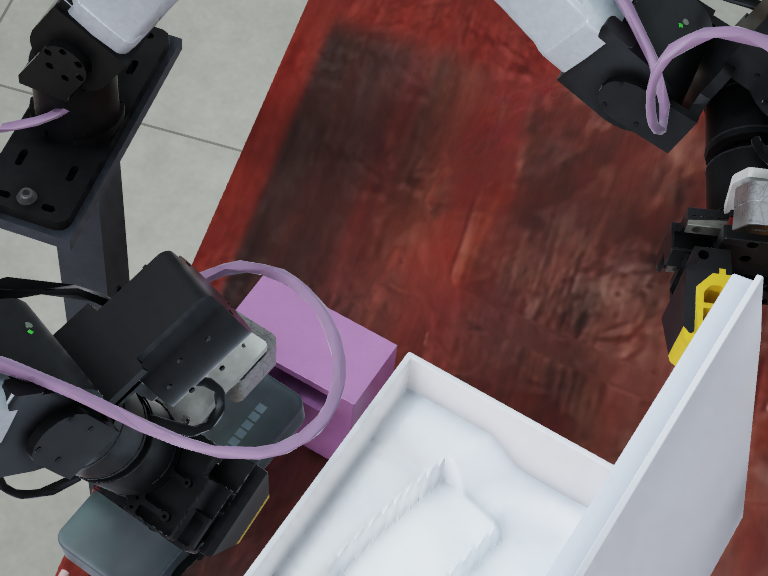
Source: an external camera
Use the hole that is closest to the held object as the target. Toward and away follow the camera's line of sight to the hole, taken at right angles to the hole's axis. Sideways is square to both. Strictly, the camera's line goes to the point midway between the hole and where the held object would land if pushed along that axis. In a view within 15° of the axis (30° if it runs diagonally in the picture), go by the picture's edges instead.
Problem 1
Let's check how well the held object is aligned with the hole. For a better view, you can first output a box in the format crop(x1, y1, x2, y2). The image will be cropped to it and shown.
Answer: crop(30, 146, 460, 576)
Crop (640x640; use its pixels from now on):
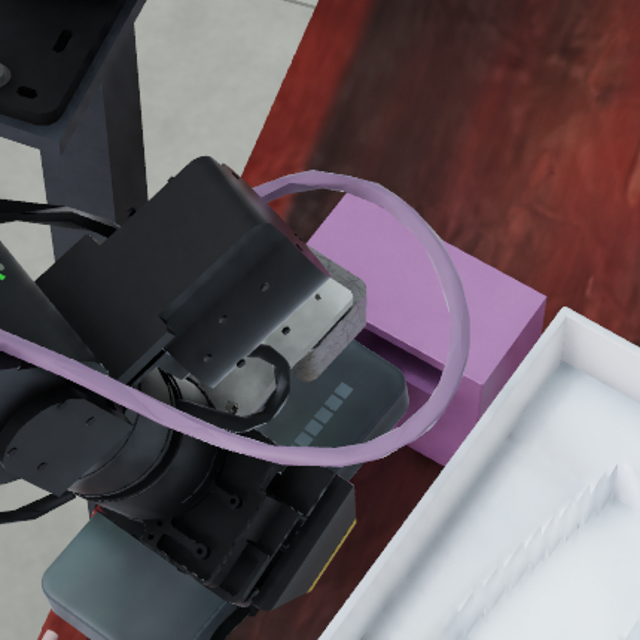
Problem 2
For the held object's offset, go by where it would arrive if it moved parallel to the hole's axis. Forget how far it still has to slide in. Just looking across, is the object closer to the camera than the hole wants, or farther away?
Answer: closer
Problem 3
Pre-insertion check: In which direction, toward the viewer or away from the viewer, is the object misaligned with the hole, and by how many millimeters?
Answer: Toward the viewer, 2 mm
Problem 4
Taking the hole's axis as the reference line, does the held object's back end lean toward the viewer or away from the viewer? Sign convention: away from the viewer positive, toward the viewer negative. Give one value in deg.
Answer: 8.4
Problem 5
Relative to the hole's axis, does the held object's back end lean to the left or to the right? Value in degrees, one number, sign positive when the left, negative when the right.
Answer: 2.9
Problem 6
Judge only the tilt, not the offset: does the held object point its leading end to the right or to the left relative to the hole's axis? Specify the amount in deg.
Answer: 2.9° right
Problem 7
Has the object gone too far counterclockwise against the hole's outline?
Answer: Yes
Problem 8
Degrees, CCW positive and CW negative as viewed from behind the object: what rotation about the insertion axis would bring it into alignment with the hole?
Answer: -2.6°
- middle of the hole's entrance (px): [376, 349]
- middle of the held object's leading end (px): [351, 346]
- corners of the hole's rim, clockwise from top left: [308, 296], [447, 373], [444, 402], [307, 326]
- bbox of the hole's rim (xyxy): [307, 296, 447, 402]
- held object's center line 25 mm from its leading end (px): [315, 388]
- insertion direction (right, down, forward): [0.51, -0.69, 0.52]
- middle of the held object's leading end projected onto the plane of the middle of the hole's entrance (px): [360, 334]
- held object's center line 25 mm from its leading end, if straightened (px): [319, 388]
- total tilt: 8.9°
